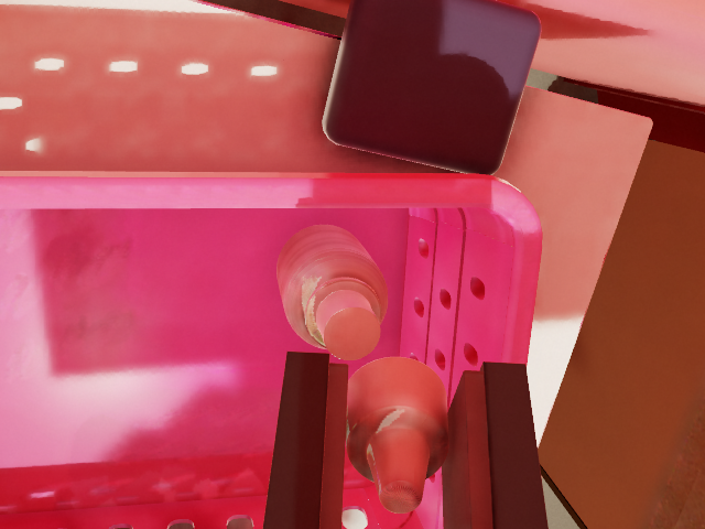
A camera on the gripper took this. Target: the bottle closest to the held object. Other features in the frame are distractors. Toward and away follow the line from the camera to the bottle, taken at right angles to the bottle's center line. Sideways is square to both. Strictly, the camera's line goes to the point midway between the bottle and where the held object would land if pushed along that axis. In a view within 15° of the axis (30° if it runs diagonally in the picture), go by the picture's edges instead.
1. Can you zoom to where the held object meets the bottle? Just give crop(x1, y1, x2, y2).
crop(290, 229, 590, 529)
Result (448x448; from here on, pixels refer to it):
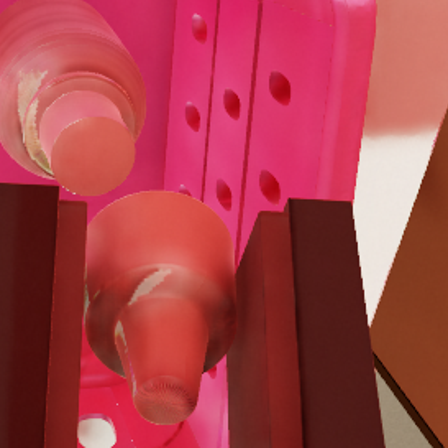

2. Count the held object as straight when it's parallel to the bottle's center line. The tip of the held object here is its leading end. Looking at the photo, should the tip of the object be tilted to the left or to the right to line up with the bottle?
To the left.

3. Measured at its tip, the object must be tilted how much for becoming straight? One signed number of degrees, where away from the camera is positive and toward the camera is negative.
+2.9°

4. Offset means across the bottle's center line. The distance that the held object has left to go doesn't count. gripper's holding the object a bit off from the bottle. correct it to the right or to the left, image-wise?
to the left

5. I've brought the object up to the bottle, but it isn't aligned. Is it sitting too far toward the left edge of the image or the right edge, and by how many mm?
The right edge, 2.1 mm

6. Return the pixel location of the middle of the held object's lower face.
(156, 252)

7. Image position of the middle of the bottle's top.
(93, 156)

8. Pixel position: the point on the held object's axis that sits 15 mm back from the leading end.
(161, 334)

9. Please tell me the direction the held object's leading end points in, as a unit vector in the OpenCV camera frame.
[0.01, -0.45, 0.89]

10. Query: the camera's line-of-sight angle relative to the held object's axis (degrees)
36.7

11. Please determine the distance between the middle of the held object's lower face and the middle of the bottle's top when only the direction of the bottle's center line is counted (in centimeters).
3.08
